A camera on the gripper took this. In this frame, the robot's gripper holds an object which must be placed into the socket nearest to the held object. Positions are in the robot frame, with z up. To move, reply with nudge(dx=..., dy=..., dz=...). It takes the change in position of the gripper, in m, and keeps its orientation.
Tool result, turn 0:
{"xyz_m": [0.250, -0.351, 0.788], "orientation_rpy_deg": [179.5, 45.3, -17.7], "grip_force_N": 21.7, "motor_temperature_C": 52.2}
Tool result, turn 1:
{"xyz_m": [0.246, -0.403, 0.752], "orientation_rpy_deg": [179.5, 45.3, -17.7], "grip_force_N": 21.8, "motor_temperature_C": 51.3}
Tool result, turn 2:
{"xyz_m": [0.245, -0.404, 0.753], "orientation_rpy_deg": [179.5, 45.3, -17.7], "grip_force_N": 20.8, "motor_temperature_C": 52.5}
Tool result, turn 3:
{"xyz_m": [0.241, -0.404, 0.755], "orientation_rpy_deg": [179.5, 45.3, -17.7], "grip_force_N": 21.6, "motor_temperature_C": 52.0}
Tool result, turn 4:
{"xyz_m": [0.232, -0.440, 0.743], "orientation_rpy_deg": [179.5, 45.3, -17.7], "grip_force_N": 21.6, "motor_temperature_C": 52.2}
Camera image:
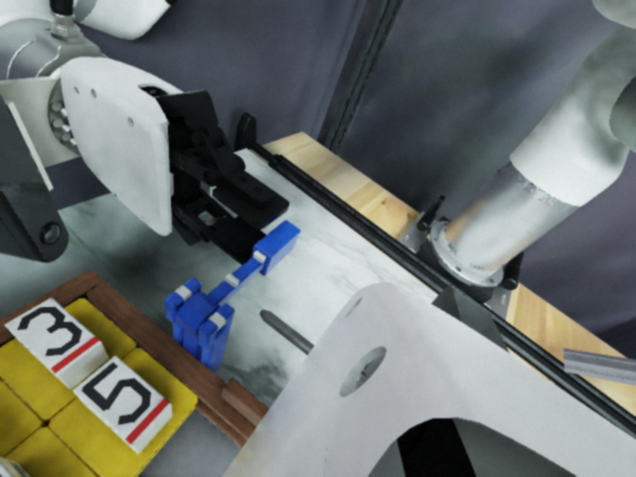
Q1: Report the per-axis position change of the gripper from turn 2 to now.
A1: [-0.013, -0.036, -0.010]
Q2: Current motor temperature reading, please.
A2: 52.2 C
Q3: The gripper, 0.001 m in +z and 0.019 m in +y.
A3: nudge(dx=0.000, dy=0.019, dz=0.001)
